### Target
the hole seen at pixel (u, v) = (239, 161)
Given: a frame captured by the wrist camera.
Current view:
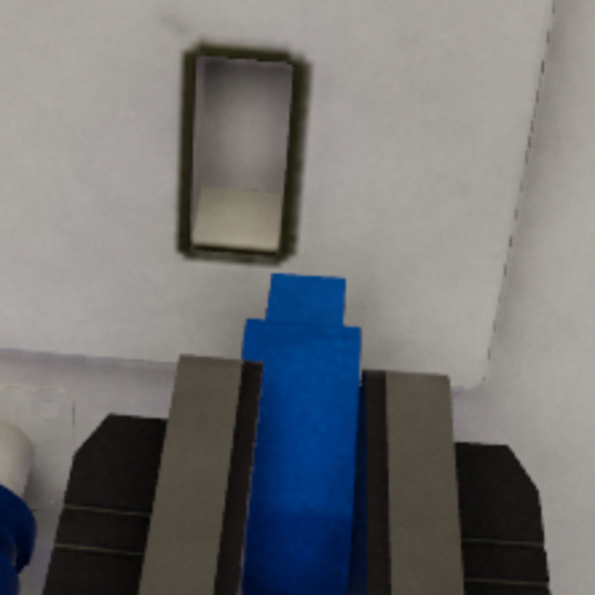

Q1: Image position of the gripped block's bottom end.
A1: (305, 356)
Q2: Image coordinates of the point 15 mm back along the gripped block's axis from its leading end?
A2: (297, 467)
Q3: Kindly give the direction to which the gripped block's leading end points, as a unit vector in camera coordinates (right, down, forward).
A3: [0.07, -0.64, 0.76]
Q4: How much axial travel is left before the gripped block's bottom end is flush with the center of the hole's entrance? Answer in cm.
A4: 1.28 cm
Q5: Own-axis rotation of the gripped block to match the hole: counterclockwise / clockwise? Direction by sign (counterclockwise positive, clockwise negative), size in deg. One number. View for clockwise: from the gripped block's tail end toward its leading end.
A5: -3
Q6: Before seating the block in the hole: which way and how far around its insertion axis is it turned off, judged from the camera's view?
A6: counterclockwise 3°
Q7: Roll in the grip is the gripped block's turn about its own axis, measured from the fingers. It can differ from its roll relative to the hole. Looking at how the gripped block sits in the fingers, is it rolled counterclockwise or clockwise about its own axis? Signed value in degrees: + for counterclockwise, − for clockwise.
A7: 3
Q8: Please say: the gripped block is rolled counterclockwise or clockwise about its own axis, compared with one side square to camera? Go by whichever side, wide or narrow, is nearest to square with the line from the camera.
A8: counterclockwise
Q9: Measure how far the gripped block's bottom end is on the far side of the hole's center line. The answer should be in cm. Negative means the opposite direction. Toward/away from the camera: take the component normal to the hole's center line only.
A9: 1.14
